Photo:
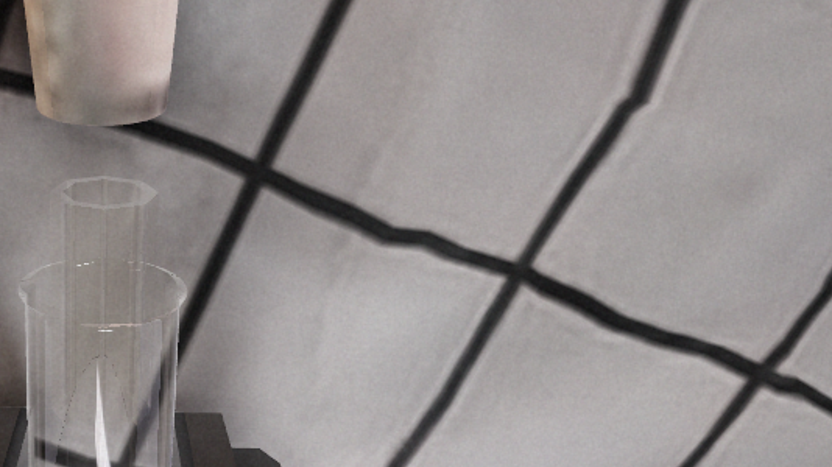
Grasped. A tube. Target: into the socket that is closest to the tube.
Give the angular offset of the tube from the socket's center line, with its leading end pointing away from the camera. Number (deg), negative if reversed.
+1.3

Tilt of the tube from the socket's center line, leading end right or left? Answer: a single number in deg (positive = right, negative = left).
+1.3

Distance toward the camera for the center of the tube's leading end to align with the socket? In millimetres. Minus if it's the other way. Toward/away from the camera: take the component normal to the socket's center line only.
+2

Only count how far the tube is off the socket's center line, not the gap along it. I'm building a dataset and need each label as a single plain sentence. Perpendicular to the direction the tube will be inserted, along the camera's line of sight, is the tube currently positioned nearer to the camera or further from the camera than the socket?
It is positioned further from the camera.
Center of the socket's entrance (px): (101, 108)
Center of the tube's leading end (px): (104, 191)
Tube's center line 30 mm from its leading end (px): (101, 412)
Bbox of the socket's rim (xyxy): [43, 94, 159, 124]
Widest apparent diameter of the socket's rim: 116 px
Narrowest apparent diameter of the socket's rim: 30 px
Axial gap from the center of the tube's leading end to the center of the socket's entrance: 11 mm
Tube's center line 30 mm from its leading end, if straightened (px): (106, 409)
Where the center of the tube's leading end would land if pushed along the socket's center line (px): (103, 105)
